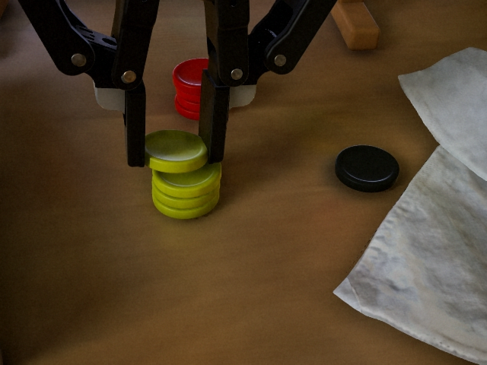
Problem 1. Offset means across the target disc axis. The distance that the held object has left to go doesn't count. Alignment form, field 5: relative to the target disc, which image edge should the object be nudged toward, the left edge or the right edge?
Right edge
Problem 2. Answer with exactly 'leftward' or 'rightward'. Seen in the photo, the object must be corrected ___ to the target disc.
rightward
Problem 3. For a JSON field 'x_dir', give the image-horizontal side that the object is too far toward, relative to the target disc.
left
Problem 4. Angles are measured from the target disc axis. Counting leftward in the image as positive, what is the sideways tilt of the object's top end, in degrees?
-7°
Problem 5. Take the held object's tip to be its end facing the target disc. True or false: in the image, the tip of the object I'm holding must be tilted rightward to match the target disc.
True
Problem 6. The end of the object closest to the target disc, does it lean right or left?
It leans left.
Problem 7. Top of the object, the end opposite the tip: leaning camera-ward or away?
Away
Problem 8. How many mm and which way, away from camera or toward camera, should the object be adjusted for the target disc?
1 mm toward the camera.
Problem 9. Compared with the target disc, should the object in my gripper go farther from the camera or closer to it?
It should go closer to the camera.
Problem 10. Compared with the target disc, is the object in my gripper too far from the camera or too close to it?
It's too far from the camera.
